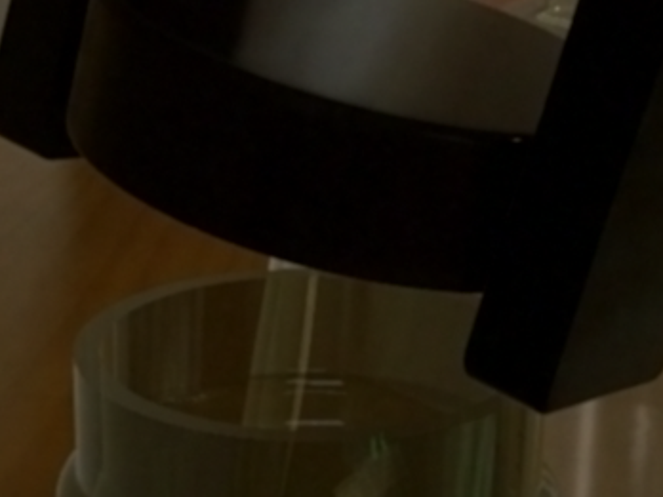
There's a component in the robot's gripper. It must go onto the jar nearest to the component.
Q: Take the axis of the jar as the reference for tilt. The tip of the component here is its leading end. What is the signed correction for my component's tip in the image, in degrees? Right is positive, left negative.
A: 12°
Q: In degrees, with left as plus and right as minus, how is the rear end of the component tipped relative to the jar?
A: -12°
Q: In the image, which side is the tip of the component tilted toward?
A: Left
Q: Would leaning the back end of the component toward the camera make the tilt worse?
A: Yes
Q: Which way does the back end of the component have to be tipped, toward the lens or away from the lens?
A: Away from the lens
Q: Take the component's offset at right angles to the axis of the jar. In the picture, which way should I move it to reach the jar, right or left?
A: left
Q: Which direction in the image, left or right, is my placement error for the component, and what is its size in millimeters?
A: Right, 2.0 mm
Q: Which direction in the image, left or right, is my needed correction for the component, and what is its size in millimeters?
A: Left, 2.0 mm
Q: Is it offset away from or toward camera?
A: Away
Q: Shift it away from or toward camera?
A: Toward
